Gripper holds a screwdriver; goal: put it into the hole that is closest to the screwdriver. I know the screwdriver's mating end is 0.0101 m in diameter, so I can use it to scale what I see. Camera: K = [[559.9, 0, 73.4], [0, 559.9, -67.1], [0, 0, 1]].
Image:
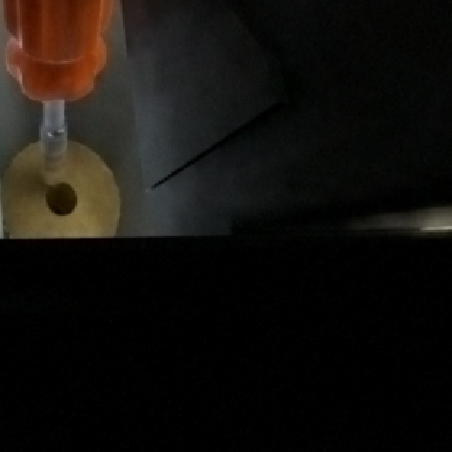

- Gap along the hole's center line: 1.9 mm
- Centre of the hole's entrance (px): [61, 198]
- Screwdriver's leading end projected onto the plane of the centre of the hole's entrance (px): [51, 187]
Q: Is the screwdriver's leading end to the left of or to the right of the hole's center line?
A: Left
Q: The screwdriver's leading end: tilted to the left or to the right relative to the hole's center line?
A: Right
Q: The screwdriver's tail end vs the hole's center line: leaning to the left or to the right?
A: Left
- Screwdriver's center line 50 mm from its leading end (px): [53, 136]
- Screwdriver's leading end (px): [52, 185]
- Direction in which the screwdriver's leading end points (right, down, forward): [-0.04, 0.70, 0.72]
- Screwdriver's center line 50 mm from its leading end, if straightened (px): [80, 137]
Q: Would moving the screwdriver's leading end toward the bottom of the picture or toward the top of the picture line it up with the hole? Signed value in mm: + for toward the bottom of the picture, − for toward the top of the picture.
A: 4.3
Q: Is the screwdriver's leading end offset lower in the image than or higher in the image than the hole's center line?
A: Higher
